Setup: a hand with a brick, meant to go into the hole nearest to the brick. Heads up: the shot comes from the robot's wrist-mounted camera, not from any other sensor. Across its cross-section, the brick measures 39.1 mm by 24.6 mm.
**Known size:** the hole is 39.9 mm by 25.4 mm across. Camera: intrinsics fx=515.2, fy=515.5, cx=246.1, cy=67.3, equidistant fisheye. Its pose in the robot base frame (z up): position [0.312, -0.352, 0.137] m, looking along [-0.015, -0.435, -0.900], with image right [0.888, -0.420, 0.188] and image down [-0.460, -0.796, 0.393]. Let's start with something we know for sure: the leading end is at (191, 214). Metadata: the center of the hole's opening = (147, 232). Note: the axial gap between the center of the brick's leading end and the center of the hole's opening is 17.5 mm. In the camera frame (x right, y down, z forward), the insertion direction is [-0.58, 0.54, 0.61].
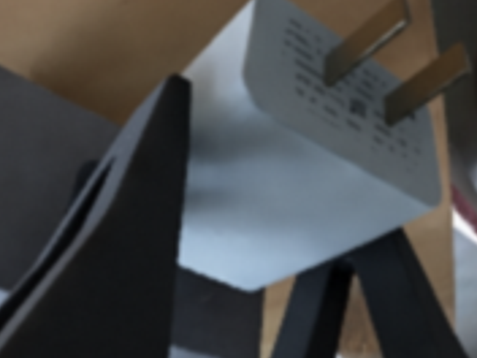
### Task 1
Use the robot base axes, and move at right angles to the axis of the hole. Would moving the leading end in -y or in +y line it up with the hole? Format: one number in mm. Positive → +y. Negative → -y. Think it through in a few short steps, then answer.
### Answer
Move down in the image ≈ -2.2 mm, along [0.15, -0.81, 0.57]
Move away from the camera ≈ -0.5 mm, along [0.62, -0.37, -0.69]
y: -2.2 × -0.81 + -0.5 × -0.37 = 2.0 mm
=> 2.0
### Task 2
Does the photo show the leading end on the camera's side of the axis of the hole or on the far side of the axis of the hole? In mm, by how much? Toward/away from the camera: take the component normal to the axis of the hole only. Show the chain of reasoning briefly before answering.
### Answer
Leading end at (191, 214), hole at (147, 232)
Gap along the axis ≈ 17.5 mm
Pushed straight in, it lands at (154, 238)
Its miss has a component of 1.7 px away from the camera
Scale that way ≈ 3.56 px/mm
Offset = 1.7 / 3.56 = 0.5 mm
=> Far side, 0.5 mm
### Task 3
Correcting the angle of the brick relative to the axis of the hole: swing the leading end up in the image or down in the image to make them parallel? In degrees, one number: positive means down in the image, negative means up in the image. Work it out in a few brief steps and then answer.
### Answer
Leading end at (191, 214)
50 mm back along its center line: (366, 91)
If it were straight, that would be at (365, 92)
The difference has a component of 0.2 px up in the image
At about 6.86 px/mm, that's 0.2 / 6.86 = 0.0 mm
Its back end leans asin(0.0 / 50) = 0° that way
=> 0
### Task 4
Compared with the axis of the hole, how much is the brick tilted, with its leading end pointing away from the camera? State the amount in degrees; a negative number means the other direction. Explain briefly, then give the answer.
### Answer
Leading end at (191, 214)
50 mm back along its center line: (366, 91)
If it were straight, that would be at (365, 92)
The difference has a component of 1.4 px away from the camera
At about 3.37 px/mm, that's 1.4 / 3.37 = 0.4 mm
Its back end leans asin(0.4 / 50) = 0° that way
=> 0
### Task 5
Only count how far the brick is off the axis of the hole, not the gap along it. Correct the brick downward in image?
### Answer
No
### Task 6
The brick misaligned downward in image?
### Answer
Yes
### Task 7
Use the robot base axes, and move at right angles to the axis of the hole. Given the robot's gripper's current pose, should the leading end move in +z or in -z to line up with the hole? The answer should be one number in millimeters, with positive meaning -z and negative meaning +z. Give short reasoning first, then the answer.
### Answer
Move down in the image ≈ -2.2 mm, along [0.15, -0.81, 0.57]
Move away from the camera ≈ -0.5 mm, along [0.62, -0.37, -0.69]
z: -2.2 × 0.57 + -0.5 × -0.69 = -0.9 mm
=> 0.9
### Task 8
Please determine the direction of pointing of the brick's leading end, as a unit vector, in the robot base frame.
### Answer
[-0.77, -0.45, -0.44]
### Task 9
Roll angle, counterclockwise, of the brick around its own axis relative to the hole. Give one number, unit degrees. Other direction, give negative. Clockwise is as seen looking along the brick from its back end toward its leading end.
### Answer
-3
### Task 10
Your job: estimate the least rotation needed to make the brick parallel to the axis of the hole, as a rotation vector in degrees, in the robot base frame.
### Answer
[0, 0, 0]
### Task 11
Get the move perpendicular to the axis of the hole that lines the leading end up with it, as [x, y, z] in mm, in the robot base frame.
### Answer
[-0.6, 2.0, -0.9]
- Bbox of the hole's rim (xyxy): [54, 153, 224, 305]
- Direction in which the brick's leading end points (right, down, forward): [-0.58, 0.54, 0.61]
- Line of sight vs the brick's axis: 37 degrees
